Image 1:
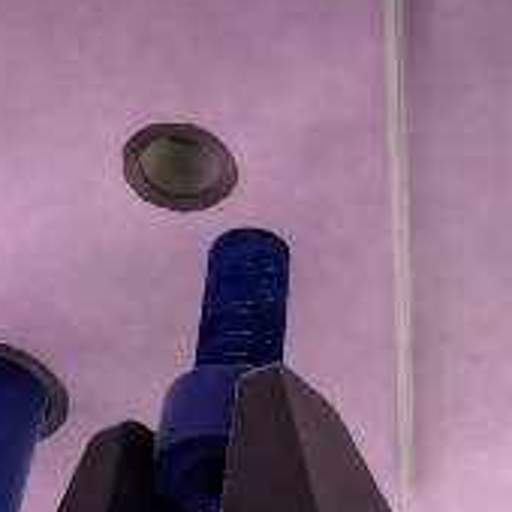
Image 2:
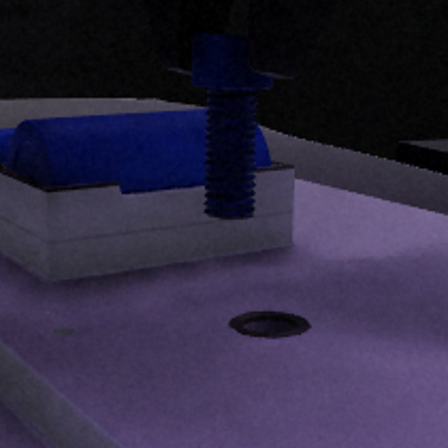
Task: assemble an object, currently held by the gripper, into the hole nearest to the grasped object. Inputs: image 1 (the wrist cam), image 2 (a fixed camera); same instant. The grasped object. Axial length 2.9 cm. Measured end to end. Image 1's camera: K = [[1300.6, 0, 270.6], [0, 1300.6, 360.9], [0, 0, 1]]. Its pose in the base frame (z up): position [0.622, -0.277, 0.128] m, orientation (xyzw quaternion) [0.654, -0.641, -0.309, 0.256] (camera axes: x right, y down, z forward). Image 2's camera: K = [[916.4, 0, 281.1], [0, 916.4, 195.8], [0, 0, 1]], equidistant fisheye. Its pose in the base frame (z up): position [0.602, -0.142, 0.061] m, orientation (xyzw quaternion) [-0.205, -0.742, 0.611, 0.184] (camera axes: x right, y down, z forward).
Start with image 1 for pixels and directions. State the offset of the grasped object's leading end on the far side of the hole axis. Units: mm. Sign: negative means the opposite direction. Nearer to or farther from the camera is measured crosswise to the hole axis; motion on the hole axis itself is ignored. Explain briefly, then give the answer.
Image 1: leading end at (250, 253), hole at (179, 169)
Image 2: leading end at (229, 215), hole at (269, 323)
Let g be the gap along the axis, d the offset away from image 1's camera, and s the offset to the right in image 1
s ≈ 8.8 mm
In image 1 it looks 6.8 mm out along the axis: 0.64 g + 0.77 d - 0.04 s = 6.8
In image 2 it looks 17.1 mm out along the axis: 0.95 g + 0.12 d + 0.3 s = 17.1
Solving: g = 15.7 mm, d = -3.8 mm
Final answer: -3.8

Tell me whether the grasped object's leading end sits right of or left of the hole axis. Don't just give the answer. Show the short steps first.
Leading end at (250, 253), hole at (179, 169)
Gap along the axis ≈ 15.8 mm
Pushed straight in, it lands at (262, 156)
Its miss has a component of 80.4 px right
Scale that way ≈ 9.1 px/mm
Offset = 80.4 / 9.1 = 8.8 mm
Final answer: Right

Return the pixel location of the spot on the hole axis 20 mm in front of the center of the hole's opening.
(154, 294)

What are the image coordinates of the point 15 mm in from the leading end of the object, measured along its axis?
(236, 365)

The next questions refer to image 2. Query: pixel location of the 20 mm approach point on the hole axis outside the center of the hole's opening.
(272, 198)

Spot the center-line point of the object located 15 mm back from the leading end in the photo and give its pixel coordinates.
(232, 121)

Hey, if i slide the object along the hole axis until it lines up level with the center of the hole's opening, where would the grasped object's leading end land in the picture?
(228, 309)

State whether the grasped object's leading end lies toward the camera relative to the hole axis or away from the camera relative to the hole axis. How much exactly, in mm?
7.0 mm away

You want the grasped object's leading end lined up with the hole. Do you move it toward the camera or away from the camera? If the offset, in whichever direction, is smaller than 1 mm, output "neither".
Toward
